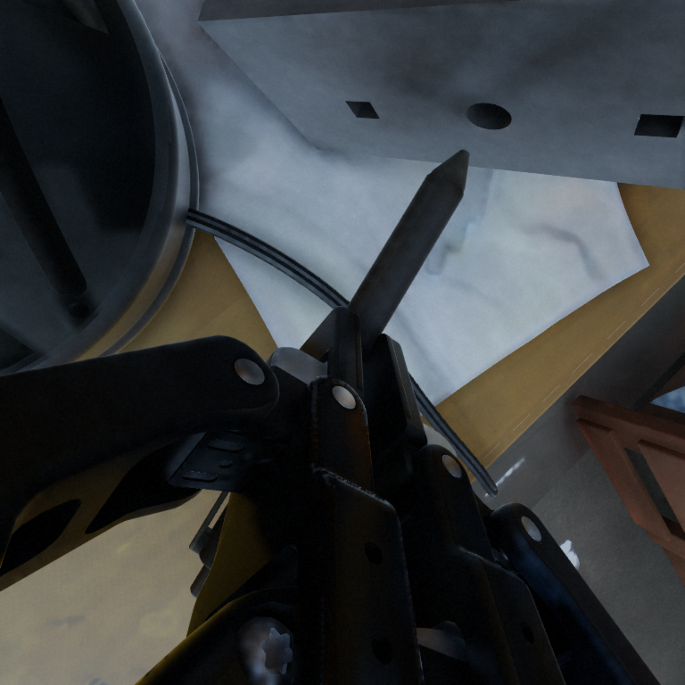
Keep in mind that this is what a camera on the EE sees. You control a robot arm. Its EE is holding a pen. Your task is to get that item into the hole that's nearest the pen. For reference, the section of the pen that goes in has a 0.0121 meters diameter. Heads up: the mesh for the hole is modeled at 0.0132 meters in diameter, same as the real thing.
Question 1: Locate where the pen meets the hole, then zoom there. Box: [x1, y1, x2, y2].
[310, 80, 580, 350]
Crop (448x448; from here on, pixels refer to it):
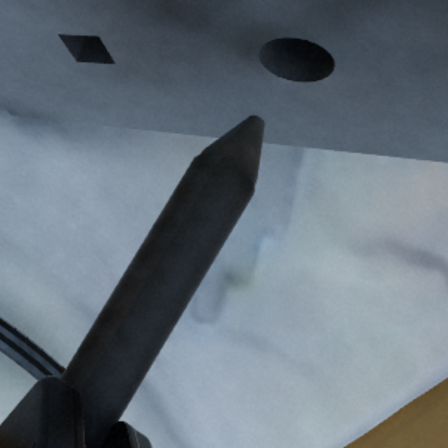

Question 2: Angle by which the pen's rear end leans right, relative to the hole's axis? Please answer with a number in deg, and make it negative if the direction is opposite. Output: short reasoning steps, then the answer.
Leading end at (258, 119)
50 mm back along its center line: (112, 361)
If it were straight, that would be at (167, 392)
The difference has a component of 60.0 px left
At about 5.82 px/mm, that's 60.0 / 5.82 = 10.3 mm
Its rear end leans asin(10.3 / 50) = 12° that way, so its leading end points right
Answer: -12

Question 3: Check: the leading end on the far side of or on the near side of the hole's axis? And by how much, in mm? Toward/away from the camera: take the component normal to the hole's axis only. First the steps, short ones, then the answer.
Leading end at (258, 119), hole at (296, 60)
Gap along the axis ≈ 12.2 mm
Pushed straight in, it lands at (280, 51)
Its miss has a component of 5.1 px to the near side
Scale that way ≈ 3.28 px/mm
Offset = 5.1 / 3.28 = 1.6 mm
Answer: near side, 1.6 mm

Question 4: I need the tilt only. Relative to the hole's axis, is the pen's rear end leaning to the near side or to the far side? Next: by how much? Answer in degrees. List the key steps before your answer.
If it were straight, the pen would be seen about 65° from end-on
It's seen about 58° from end-on
Its rear end leans 65 - 58 = 7° to the near side, so its leading end points to the far side
Answer: near side, 7°

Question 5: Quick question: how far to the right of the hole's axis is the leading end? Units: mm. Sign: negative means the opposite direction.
-3.1

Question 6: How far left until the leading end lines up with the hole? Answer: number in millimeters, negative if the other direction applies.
-3.1

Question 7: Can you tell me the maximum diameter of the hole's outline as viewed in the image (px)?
77 px

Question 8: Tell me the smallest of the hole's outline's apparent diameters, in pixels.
43 px

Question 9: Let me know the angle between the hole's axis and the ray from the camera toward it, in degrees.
61°

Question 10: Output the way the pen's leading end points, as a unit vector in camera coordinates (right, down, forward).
[0.52, -0.85, 0.08]
